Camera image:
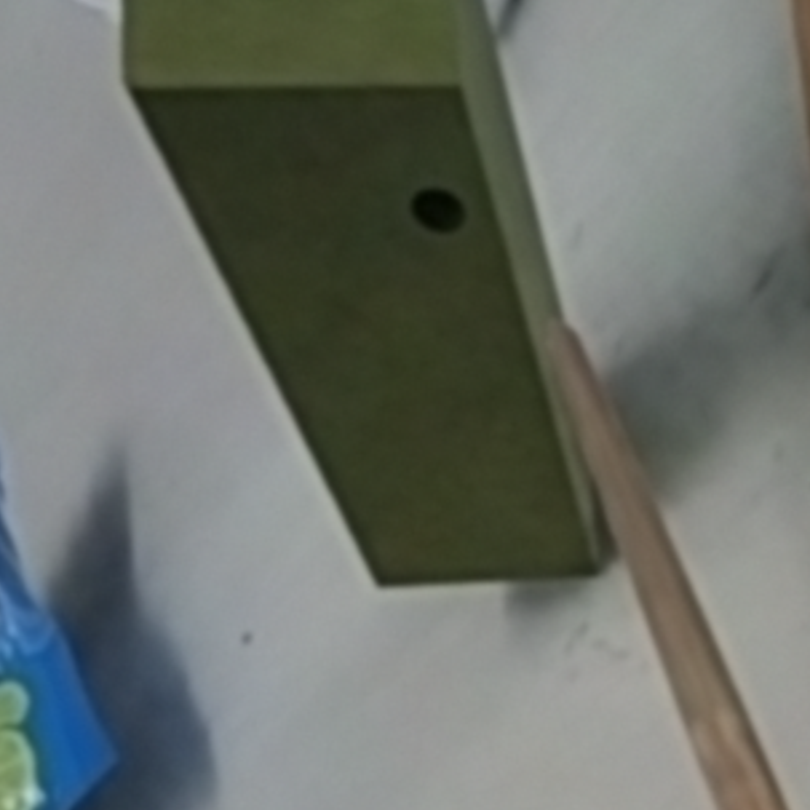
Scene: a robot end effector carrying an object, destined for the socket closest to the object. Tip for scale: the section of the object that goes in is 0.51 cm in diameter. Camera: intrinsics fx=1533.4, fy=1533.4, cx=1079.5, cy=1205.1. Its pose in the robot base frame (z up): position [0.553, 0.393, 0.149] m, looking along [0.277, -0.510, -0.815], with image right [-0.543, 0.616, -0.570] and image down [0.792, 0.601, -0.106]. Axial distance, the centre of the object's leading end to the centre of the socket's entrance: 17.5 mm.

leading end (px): [556, 322]
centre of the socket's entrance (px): [438, 211]
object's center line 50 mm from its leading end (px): [684, 642]
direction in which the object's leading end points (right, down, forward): [-0.38, -0.87, 0.31]
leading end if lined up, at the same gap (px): [447, 331]
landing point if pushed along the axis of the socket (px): [545, 202]
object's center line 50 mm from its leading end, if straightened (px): [590, 695]
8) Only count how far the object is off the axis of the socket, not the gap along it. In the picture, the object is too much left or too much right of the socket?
Too much right
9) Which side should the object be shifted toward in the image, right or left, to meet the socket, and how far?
Left, 12 mm
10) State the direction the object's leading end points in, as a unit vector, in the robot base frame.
[-0.40, -0.92, 0.06]
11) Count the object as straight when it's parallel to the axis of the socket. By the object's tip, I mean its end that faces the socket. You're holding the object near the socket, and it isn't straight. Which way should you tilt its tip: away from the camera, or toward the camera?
toward
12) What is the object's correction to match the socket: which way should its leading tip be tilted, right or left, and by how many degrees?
Right, 12 degrees
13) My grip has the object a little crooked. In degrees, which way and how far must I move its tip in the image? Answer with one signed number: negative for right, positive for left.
-12°
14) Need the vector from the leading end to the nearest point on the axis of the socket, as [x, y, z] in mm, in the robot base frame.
[7.8, -6.1, 7.8]
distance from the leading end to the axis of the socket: 13 mm
